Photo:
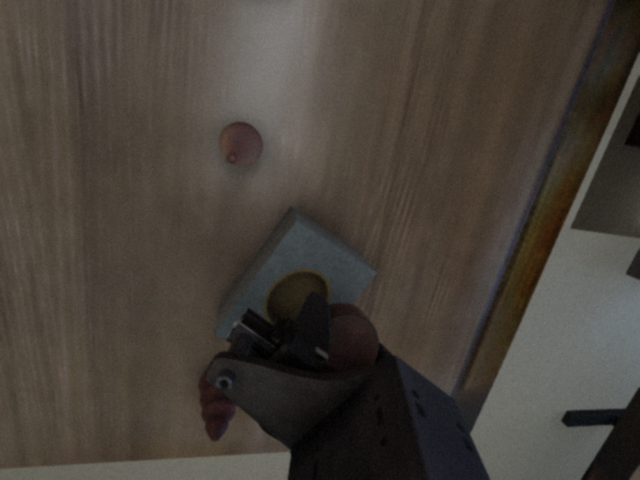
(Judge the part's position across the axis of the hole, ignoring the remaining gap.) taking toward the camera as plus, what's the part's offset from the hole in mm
-4.6 mm

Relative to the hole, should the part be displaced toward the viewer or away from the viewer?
Toward the viewer

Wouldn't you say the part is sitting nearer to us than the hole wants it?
No

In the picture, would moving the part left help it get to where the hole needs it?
Yes

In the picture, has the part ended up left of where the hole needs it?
No

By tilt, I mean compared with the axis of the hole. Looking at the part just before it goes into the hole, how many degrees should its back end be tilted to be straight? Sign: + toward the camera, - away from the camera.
-14°
